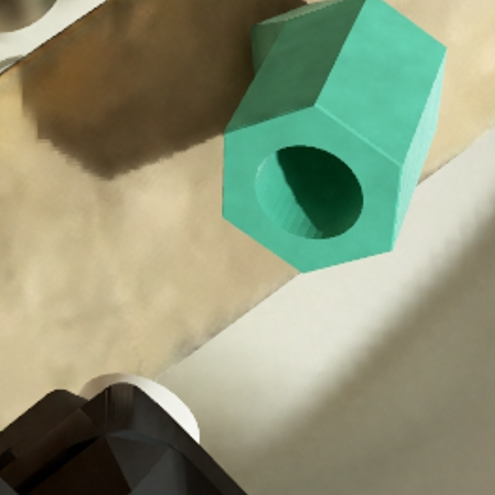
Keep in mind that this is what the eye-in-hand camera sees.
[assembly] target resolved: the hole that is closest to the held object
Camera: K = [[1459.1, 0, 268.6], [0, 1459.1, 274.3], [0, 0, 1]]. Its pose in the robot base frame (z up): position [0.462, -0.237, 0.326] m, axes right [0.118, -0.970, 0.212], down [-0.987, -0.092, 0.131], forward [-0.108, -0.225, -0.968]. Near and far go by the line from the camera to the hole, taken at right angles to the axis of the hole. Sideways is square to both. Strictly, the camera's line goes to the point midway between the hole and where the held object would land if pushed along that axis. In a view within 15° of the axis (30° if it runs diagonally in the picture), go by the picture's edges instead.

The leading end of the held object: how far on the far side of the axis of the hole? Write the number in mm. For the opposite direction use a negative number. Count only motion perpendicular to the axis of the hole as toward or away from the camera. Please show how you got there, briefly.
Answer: Leading end at (136, 423), hole at (308, 193)
Gap along the axis ≈ 69.1 mm
Pushed straight in, it lands at (280, 141)
Its miss has a component of 34.0 px to the near side
Scale that way ≈ 4.88 px/mm
Offset = 34.0 / 4.88 = 7.0 mm
Answer: -7.0

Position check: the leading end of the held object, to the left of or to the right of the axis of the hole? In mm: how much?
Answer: 8.0 mm left

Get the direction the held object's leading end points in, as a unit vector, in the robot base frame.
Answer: [0.55, -0.38, -0.74]

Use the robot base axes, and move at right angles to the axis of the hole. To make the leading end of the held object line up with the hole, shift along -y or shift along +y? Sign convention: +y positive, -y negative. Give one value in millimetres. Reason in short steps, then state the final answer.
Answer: Move right ≈ 8.0 mm, along [-0.32, -0.92, 0.23]
Move to the far side ≈ 7.0 mm, along [-0.78, 0.12, -0.61]
y: 8.0 × -0.92 + 7.0 × 0.12 = -6.5 mm
Answer: -6.5

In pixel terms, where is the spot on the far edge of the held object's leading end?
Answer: (119, 461)

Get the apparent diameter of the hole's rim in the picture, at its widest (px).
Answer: 112

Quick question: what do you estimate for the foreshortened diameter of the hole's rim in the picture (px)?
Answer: 89

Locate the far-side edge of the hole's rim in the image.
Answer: (289, 232)

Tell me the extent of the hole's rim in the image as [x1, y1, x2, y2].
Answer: [255, 145, 362, 239]

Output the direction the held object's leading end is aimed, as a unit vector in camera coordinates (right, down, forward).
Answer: [0.28, -0.60, 0.75]

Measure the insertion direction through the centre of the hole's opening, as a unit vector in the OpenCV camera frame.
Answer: [0.27, -0.59, 0.76]

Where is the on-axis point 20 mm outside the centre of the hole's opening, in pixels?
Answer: (276, 263)

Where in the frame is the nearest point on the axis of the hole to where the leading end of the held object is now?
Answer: (176, 482)

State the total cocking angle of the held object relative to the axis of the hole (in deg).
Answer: 1

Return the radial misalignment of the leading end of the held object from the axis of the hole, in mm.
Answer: 10.6
